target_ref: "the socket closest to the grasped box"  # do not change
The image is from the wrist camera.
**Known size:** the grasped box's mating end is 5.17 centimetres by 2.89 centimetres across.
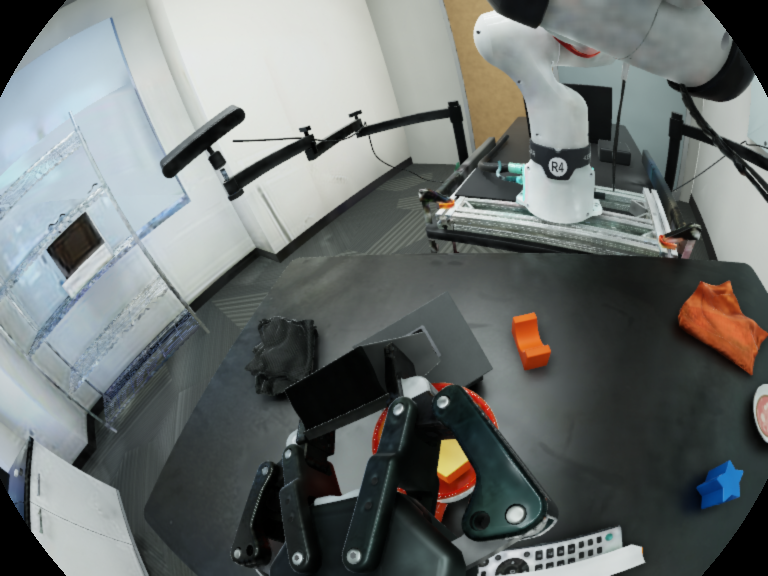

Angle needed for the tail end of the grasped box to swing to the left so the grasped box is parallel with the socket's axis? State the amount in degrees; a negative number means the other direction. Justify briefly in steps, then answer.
Leading end at (407, 360)
50 mm back along its center line: (387, 370)
If it were straight, that would be at (405, 367)
The difference has a component of 17.9 px to the left
At about 1.45 px/mm, that's 17.9 / 1.45 = 12.3 mm
Its tail end leans asin(12.3 / 50) = 14° that way, so its leading end points to the right
So: -14

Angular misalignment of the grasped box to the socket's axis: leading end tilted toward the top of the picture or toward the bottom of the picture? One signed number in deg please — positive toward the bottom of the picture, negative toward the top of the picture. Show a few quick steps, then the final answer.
Leading end at (407, 360)
50 mm back along its center line: (387, 370)
If it were straight, that would be at (405, 367)
The difference has a component of 3.9 px toward the bottom of the picture
At about 1.43 px/mm, that's 3.9 / 1.43 = 2.7 mm
Its tail end leans asin(2.7 / 50) = 3° that way, so its leading end points toward the top of the picture
So: -3

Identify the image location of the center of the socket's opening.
(404, 356)

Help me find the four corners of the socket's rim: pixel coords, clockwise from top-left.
(372, 356), (421, 327), (437, 355), (388, 383)

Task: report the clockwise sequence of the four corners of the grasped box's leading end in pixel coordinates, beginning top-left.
(374, 359), (424, 330), (441, 360), (390, 388)

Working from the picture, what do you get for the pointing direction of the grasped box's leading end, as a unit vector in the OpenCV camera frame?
[0.35, 0.09, 0.93]

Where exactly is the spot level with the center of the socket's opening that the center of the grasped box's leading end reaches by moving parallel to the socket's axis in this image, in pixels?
(407, 358)

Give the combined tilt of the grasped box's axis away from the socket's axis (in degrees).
15
